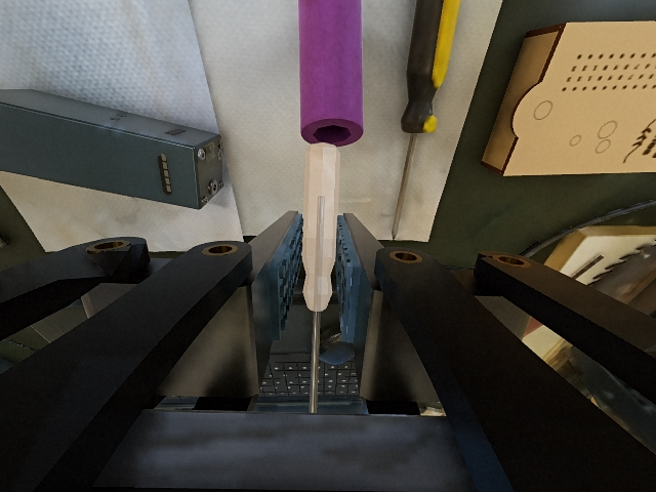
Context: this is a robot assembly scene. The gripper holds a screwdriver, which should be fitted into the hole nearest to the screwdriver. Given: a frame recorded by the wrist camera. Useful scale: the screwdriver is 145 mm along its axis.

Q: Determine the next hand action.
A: Swing the screwdriver's back end 3° to the right, pivoting on its leading end. Shift the screwdriver 4.2 mm to the right and 2.7 mm further from the camera. Then guide it straight in.

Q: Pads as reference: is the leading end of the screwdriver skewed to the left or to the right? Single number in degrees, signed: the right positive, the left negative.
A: 0
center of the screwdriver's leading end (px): (323, 148)
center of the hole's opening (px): (332, 134)
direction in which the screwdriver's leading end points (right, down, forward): [0.04, -1.00, 0.01]
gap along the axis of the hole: 7.5 mm
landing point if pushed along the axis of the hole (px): (322, 132)
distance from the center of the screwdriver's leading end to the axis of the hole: 5.0 mm
